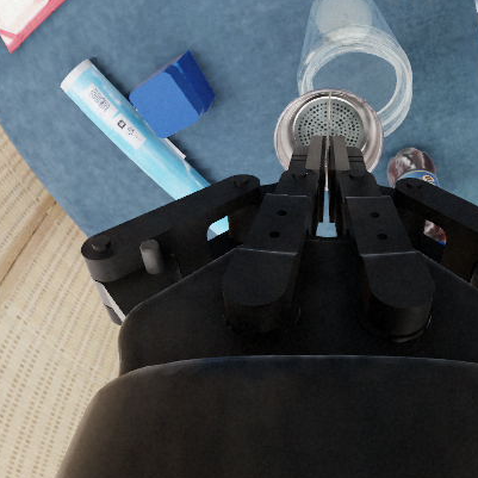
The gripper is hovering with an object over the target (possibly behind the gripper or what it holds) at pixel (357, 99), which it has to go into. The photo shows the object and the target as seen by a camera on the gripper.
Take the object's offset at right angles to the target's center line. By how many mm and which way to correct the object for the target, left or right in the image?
16.4 mm right
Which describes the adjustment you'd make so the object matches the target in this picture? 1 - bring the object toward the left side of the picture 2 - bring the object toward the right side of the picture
2
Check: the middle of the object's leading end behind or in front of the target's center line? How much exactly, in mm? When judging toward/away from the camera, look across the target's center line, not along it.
8.7 mm behind
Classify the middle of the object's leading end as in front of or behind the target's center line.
Behind
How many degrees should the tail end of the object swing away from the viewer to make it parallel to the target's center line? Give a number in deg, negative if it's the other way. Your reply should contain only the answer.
12
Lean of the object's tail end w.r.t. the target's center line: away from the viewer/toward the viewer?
Toward
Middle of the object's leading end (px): [328, 131]
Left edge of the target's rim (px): [308, 103]
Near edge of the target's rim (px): [354, 52]
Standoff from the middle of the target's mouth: 15.7 mm
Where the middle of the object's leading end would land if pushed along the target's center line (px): [328, 116]
